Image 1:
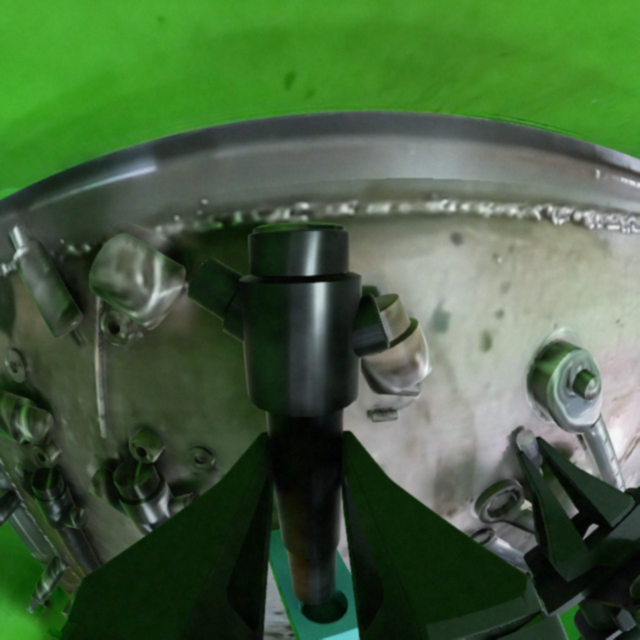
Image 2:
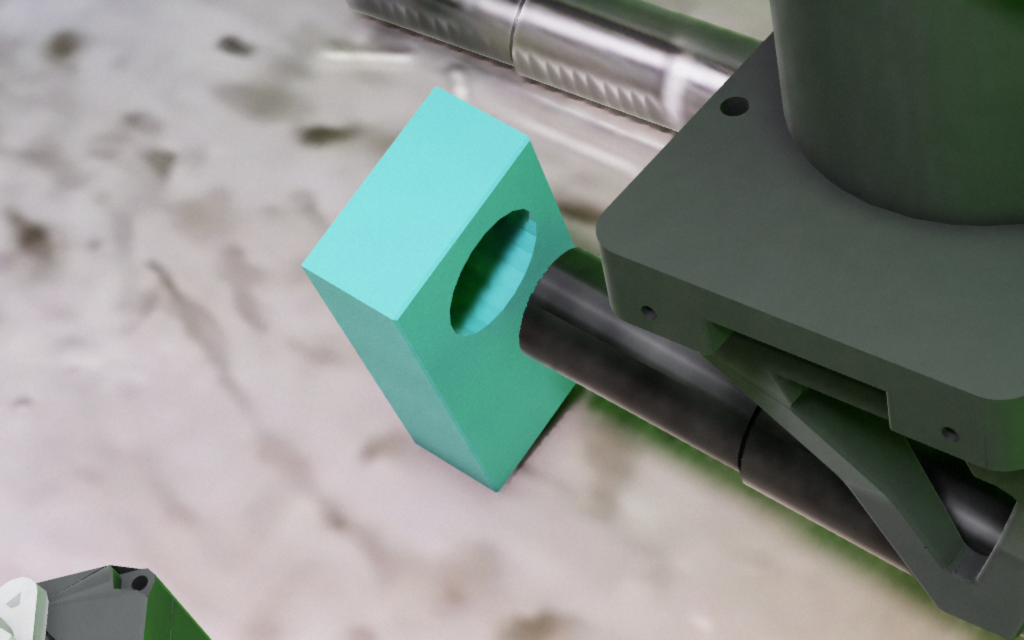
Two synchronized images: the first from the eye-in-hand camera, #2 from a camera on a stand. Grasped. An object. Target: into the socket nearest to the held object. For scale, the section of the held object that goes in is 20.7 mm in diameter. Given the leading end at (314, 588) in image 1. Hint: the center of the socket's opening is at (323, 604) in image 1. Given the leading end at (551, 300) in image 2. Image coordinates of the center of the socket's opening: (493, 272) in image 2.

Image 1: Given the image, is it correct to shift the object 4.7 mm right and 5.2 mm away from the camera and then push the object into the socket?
No. That move goes the wrong way. Move the object 4.7 mm right and 5.2 mm toward the camera. Then guide it straight in.
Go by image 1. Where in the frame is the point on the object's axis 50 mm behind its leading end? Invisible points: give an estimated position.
(310, 531)
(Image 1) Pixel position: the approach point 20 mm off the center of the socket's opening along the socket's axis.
(324, 586)
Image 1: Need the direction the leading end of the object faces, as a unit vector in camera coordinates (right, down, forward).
[0.02, 0.97, 0.23]
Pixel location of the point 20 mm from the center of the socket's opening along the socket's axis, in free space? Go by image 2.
(588, 326)
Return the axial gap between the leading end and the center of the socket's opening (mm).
8.8 mm
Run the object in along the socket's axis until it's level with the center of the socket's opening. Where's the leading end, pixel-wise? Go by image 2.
(510, 276)
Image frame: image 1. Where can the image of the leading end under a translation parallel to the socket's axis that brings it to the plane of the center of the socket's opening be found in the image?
(314, 596)
